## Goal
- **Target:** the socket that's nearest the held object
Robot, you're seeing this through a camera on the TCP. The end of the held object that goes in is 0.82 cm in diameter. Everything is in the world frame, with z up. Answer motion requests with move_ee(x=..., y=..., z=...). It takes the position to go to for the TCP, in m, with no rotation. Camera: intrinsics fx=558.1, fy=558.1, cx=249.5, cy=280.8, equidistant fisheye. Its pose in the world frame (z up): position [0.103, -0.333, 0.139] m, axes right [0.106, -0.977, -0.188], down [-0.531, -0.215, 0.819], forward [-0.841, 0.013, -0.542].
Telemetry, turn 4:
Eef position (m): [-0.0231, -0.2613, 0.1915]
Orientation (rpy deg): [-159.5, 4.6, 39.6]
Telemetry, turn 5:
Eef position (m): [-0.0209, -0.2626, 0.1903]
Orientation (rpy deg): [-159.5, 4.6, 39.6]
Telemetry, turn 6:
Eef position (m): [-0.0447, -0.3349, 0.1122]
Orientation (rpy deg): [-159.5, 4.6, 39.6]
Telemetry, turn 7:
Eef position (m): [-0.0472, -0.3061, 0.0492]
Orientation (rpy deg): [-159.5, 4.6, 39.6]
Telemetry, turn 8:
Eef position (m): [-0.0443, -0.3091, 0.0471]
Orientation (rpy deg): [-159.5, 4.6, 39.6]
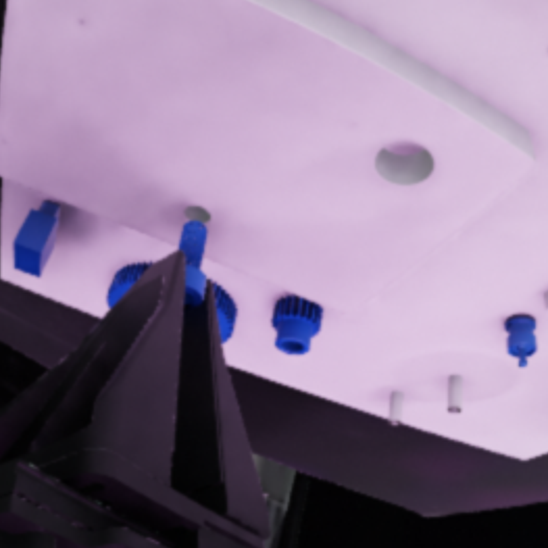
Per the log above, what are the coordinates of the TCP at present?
[-0.0443, -0.3091, 0.0471]
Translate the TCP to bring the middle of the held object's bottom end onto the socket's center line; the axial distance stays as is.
move_ee(x=-0.0471, y=-0.3077, z=0.0471)
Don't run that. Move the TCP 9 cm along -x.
move_ee(x=-0.1343, y=-0.3091, z=0.0471)
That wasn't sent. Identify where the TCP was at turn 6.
[-0.0447, -0.3349, 0.1122]
